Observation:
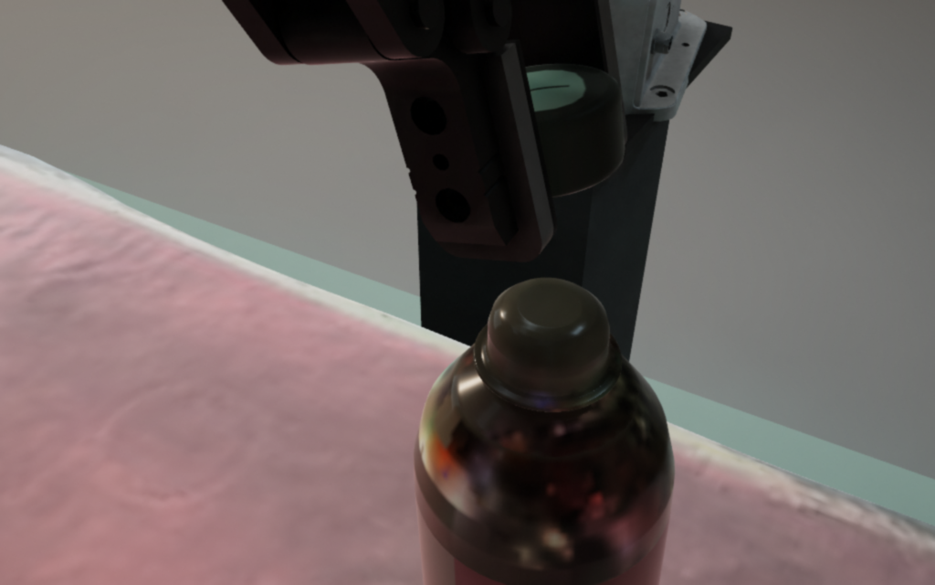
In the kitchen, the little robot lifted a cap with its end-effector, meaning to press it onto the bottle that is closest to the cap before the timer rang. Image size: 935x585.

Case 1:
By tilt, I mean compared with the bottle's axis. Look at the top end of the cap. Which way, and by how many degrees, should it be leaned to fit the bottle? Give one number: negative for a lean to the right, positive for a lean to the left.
-8°

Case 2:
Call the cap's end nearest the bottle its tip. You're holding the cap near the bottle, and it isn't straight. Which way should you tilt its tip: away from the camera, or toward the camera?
away

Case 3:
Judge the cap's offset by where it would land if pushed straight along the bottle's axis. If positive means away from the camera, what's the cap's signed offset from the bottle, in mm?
+1.8 mm

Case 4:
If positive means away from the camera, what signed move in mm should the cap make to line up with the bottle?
-1.8 mm

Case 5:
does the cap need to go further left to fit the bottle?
no
